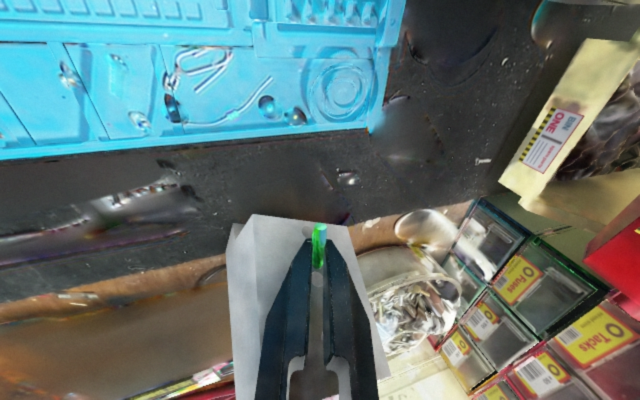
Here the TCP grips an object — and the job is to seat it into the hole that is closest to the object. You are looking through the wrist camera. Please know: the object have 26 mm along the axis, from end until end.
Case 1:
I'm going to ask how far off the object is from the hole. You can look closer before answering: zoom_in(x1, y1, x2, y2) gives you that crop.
zoom_in(260, 180, 400, 320)
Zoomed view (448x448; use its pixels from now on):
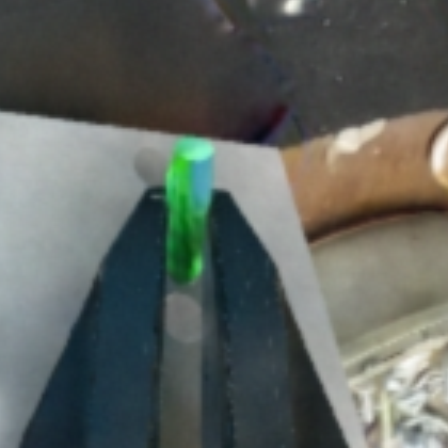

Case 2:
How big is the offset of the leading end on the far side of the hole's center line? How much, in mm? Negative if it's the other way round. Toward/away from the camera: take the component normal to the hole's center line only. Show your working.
Leading end at (181, 275), hole at (183, 317)
Gap along the axis ≈ 14.6 mm
Pushed straight in, it lands at (138, 308)
Its miss has a component of 32.2 px towards the camera
Scale that way ≈ 4.56 px/mm
Offset = 32.2 / 4.56 = 7.1 mm
Answer: -7.1

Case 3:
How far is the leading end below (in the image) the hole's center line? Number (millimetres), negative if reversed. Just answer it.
-6.0

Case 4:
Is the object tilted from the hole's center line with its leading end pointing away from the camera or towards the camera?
away

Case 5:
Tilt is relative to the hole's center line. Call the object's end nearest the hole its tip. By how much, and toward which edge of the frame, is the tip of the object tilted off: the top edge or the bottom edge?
30° toward the bottom edge

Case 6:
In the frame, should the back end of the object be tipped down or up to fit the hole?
down
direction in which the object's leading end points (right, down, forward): [-0.10, 0.85, 0.52]
